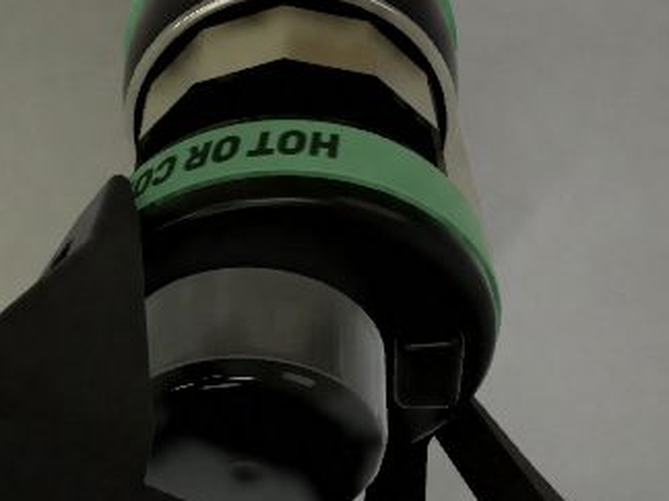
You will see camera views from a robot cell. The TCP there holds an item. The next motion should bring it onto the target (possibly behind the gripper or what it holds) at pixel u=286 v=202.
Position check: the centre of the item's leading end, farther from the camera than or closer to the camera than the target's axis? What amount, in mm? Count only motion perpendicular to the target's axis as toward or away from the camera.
Farther, 3.8 mm
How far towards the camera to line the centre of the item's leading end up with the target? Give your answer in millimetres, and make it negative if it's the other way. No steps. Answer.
3.8
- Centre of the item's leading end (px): (283, 268)
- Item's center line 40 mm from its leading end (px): (281, 438)
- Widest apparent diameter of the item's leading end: 374 px
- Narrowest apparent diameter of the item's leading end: 272 px
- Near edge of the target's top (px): (287, 59)
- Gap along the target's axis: 15.8 mm
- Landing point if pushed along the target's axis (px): (283, 216)
